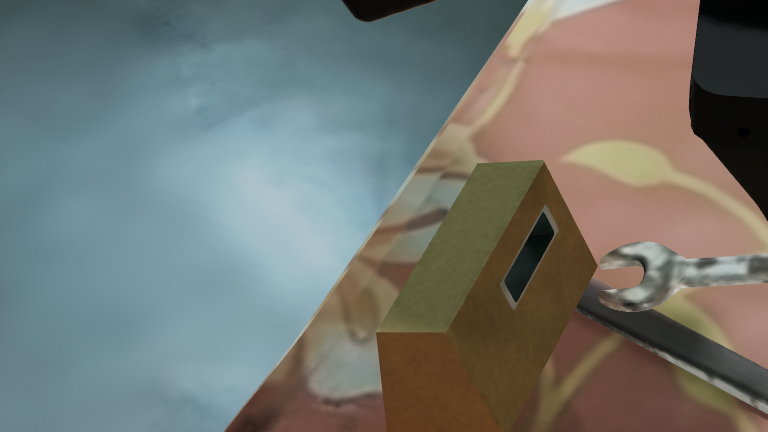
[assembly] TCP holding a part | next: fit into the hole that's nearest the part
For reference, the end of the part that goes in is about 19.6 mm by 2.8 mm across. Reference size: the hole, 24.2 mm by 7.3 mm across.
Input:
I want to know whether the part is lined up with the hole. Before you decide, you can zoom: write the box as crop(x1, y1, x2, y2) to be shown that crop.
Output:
crop(408, 60, 768, 420)
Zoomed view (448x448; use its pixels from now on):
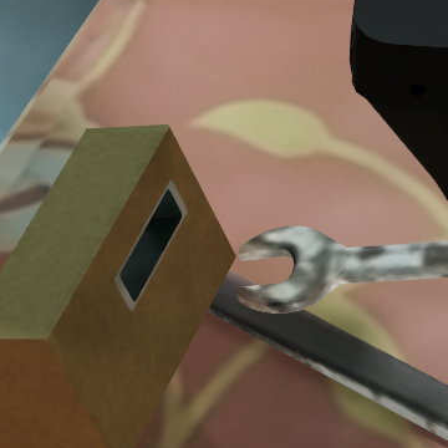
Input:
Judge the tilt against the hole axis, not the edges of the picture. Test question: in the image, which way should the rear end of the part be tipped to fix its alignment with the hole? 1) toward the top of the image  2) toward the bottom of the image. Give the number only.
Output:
2
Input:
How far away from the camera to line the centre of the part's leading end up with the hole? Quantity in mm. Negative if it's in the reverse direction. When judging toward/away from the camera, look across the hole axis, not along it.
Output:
-9.3
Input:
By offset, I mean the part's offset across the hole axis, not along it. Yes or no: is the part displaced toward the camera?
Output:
No
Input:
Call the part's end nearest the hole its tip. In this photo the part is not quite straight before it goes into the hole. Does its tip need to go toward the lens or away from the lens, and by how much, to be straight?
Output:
Away from the lens, 17.2°
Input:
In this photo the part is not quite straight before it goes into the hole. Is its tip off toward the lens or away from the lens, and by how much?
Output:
Toward the lens, 17.2°
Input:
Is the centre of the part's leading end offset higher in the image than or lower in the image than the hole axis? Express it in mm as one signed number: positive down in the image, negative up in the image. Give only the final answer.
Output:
5.5
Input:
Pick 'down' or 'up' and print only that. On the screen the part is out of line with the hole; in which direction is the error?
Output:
down
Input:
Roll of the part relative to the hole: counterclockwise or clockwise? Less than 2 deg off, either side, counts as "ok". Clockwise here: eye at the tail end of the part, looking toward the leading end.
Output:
Counterclockwise
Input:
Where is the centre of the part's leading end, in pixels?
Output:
[236, 272]
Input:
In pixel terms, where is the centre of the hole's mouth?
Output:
[151, 244]
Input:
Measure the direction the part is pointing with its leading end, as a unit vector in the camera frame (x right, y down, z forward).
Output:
[-0.94, 0.07, 0.33]
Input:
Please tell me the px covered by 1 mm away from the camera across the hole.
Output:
2.9
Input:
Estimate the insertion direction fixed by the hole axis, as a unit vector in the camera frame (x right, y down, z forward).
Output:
[-0.80, 0.03, 0.60]
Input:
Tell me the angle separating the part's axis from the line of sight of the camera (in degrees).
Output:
76.0 deg
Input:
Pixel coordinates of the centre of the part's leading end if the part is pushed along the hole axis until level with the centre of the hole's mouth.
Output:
[178, 273]
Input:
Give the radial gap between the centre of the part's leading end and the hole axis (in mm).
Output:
10.8 mm
